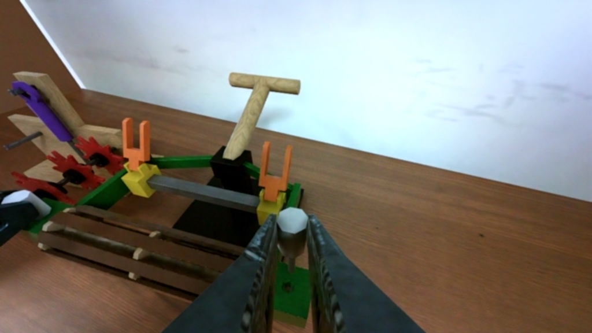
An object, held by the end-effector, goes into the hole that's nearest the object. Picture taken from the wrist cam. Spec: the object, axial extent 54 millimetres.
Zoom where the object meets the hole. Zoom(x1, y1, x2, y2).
zoom(250, 220, 350, 320)
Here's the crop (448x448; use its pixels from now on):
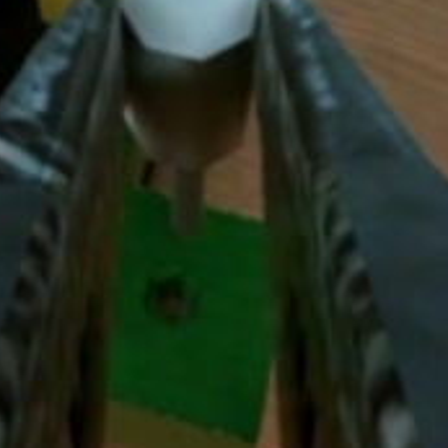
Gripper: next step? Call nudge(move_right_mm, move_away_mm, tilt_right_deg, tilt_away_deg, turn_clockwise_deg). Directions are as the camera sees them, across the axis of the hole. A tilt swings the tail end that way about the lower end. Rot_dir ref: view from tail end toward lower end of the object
nudge(-2.1, -3.8, 0, -3, 0)
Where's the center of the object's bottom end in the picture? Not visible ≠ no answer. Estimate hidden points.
(187, 234)
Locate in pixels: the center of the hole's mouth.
(171, 296)
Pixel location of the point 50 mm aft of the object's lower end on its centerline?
(191, 19)
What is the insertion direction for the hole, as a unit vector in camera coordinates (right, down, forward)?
[-0.03, 0.75, 0.66]
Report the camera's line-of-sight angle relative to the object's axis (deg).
24°
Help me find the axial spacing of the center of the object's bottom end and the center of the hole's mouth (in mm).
13 mm
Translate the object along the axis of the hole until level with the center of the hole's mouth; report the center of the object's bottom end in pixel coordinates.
(186, 268)
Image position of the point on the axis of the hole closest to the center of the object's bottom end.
(171, 263)
